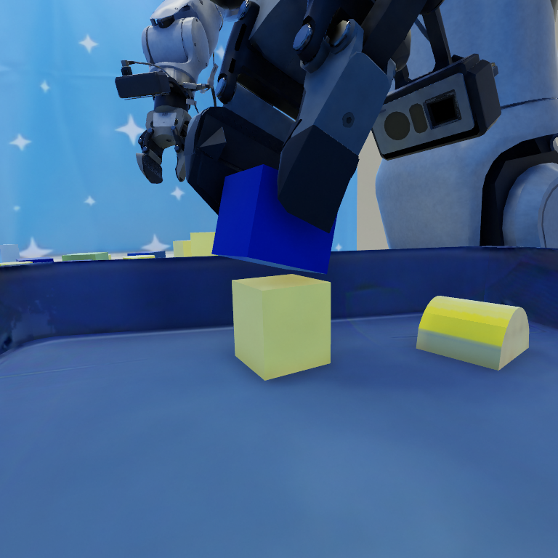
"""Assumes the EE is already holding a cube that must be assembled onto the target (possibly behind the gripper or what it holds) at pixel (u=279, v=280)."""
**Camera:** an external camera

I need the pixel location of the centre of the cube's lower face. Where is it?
[268, 264]
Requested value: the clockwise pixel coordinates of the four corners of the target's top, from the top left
[230, 280], [292, 274], [331, 281], [261, 290]
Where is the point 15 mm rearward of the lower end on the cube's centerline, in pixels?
[275, 225]
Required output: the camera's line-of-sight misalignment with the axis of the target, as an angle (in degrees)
81
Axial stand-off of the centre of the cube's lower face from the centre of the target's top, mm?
6.6 mm
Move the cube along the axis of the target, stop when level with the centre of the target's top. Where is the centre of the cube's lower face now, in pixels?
[269, 281]
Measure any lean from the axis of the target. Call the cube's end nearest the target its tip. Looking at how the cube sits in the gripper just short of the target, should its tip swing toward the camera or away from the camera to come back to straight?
Its tip should swing 9° away from the camera.
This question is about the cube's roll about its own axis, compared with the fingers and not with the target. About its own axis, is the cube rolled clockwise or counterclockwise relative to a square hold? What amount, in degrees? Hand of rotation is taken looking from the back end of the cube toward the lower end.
0°
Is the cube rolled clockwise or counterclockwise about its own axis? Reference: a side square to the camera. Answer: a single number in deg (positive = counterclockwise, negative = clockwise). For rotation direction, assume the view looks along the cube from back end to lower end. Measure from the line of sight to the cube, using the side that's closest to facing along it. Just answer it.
34
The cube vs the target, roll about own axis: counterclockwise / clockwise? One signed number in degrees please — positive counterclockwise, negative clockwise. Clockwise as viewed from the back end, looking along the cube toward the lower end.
6
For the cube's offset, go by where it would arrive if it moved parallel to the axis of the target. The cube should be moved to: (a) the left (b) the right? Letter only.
b
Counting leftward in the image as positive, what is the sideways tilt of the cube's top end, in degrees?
-12°
